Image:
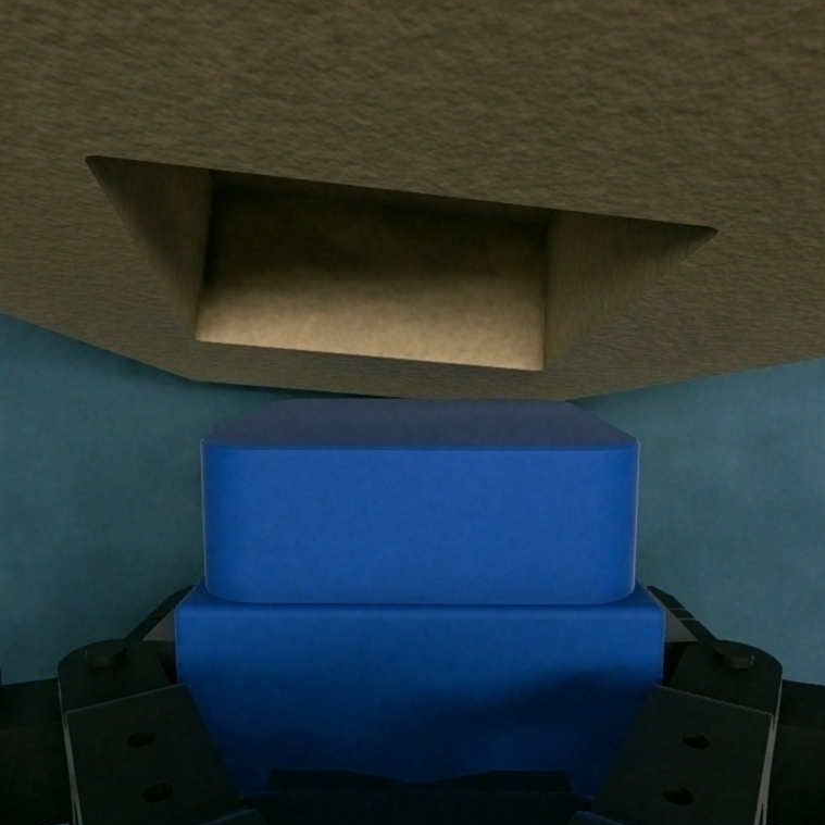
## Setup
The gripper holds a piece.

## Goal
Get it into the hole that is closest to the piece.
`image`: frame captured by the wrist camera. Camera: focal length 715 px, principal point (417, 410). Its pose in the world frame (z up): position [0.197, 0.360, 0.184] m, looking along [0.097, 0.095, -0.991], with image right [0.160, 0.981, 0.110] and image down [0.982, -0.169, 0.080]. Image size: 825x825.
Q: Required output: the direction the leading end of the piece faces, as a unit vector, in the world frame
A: [-0.99, 0.16, 0.04]

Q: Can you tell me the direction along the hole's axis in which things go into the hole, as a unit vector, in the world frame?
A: [-0.94, 0.24, -0.26]

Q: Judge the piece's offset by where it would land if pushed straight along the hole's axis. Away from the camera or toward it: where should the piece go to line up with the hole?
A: Toward it

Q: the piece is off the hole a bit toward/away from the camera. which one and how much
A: away, 17.4 mm

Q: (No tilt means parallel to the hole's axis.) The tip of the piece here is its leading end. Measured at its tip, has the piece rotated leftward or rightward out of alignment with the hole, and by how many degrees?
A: Leftward, 3.5°

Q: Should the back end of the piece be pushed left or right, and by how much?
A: Left, 3.5°

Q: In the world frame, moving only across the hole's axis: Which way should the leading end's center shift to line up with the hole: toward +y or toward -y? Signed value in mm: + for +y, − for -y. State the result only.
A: -6.2

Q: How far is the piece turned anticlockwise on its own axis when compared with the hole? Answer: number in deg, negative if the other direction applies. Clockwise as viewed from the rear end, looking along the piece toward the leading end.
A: 7.7

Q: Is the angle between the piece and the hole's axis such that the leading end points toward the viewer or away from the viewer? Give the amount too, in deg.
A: 17.7° toward

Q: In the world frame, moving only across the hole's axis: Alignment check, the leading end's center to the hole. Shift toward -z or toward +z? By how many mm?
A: 16.2 mm +z

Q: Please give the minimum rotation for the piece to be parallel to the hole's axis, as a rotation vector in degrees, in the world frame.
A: [-3, -17, -5]
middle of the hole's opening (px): (389, 299)
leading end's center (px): (420, 416)
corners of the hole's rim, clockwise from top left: (80, 153), (724, 228), (541, 371), (195, 340)
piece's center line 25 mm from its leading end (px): (420, 562)
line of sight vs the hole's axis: 70.4°
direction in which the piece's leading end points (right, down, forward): [0.00, -0.99, -0.12]
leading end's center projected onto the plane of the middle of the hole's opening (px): (424, 336)
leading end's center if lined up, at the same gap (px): (383, 392)
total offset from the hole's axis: 18.4 mm
